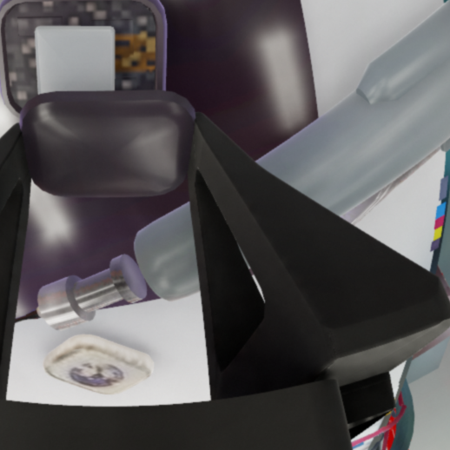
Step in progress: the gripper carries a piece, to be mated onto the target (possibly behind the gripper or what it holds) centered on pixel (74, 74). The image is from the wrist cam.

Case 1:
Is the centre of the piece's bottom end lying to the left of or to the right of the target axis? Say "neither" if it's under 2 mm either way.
right
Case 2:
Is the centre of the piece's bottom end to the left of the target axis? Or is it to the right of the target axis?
right
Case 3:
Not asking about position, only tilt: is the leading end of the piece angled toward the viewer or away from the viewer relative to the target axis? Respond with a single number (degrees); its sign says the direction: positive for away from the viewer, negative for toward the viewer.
-13
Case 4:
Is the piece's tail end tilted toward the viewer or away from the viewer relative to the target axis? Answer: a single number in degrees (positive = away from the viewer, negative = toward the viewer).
13
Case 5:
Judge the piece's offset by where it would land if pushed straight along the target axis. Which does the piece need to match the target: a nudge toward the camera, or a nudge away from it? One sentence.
It needs a nudge toward the camera.
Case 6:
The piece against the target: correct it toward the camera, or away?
toward the camera
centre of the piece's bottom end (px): x=108, y=145
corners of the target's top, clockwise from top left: x=32, y=27, x=115, y=28, x=114, y=117, x=38, y=115
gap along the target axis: 6.2 mm
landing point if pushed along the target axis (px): x=108, y=133
